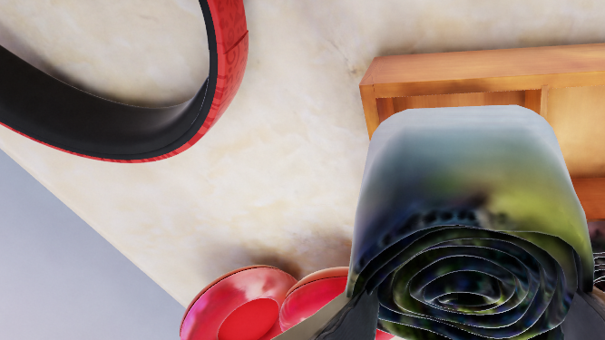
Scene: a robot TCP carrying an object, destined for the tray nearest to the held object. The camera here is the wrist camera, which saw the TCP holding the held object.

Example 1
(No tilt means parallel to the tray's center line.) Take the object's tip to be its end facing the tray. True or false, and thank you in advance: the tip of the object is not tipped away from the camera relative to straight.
True

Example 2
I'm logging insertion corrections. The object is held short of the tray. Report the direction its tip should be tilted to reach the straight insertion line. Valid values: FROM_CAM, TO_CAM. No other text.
FROM_CAM

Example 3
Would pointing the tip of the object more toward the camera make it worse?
Yes

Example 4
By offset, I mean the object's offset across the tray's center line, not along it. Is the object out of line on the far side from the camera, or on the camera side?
On the camera side, 13.3 mm.

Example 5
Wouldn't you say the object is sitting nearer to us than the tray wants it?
Yes
